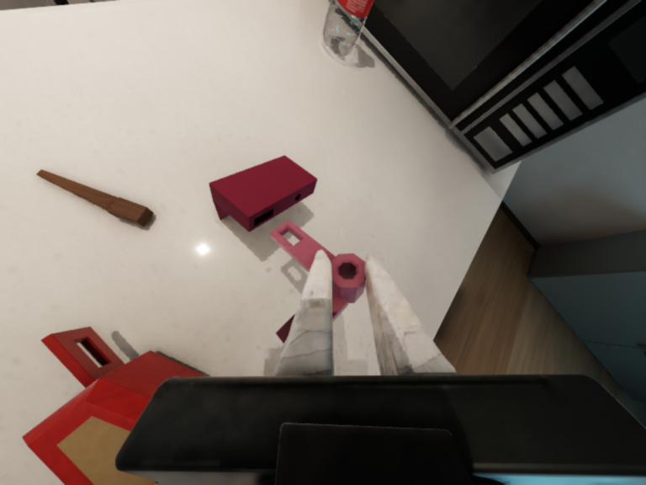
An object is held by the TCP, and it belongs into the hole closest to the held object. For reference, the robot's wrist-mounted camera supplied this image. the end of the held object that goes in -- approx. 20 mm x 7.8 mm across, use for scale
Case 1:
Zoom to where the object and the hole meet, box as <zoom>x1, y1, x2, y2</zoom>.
<zoom>250, 180, 360, 290</zoom>
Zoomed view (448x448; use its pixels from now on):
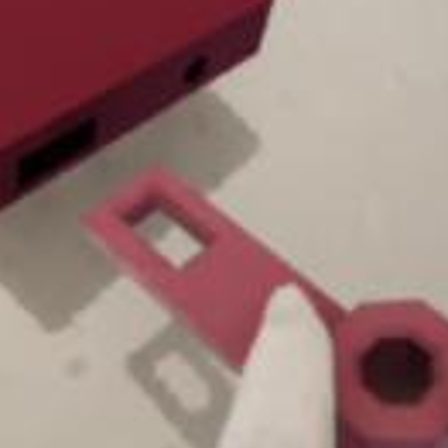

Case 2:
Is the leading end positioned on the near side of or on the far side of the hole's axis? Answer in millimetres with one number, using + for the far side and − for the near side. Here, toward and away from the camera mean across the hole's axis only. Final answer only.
-0.4

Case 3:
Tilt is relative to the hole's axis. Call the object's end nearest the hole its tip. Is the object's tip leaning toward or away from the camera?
It's leaning away from the camera.

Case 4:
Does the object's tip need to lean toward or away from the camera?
It needs to lean toward the camera.

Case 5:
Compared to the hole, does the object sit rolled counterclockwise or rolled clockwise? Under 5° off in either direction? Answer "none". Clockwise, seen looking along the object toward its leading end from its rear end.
Counterclockwise

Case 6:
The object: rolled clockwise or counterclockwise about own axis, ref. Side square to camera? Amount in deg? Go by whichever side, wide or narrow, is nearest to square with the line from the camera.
Clockwise, 19°

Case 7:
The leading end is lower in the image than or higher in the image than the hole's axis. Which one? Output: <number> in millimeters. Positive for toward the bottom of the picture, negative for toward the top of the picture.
-0.9

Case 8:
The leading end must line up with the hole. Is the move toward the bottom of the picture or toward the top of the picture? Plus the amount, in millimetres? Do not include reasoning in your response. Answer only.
Down, 0.9 mm

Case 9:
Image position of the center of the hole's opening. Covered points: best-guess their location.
[58, 151]

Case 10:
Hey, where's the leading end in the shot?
[123, 200]

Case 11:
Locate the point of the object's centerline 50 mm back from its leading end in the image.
[296, 348]

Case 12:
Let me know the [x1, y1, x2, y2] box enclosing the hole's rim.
[17, 114, 97, 189]

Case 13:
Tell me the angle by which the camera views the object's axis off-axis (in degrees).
51°

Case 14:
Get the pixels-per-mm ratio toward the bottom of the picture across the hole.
4.8

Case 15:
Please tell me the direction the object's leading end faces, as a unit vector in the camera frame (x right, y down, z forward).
[-0.71, -0.55, 0.45]

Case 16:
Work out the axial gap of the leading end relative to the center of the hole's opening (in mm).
18.4 mm

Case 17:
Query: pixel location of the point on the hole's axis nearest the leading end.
[121, 204]

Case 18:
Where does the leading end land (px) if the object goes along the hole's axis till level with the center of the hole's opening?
[60, 147]
